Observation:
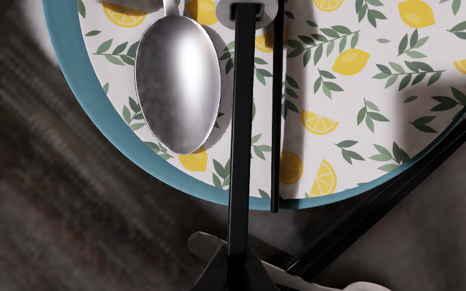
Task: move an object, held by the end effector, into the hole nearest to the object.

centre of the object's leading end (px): (245, 6)
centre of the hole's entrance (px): (246, 12)
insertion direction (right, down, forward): [-0.02, -0.98, 0.21]
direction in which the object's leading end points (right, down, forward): [0.04, -1.00, 0.00]
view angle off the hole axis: 52 degrees
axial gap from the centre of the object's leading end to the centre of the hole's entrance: 0.7 mm
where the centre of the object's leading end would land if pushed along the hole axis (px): (245, 4)
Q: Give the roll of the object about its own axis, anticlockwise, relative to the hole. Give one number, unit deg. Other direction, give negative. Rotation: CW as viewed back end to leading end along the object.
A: -1
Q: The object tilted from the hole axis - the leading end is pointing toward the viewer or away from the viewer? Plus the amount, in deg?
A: toward, 12 degrees
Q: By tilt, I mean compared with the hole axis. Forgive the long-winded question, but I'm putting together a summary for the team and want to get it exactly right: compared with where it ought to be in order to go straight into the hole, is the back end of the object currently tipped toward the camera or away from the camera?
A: Away
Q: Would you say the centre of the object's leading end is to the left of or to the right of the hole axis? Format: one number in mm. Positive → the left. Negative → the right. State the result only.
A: 0.1
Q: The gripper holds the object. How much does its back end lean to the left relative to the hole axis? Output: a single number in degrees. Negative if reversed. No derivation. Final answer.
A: 4
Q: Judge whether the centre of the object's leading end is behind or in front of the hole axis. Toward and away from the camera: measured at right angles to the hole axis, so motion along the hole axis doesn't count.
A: in front
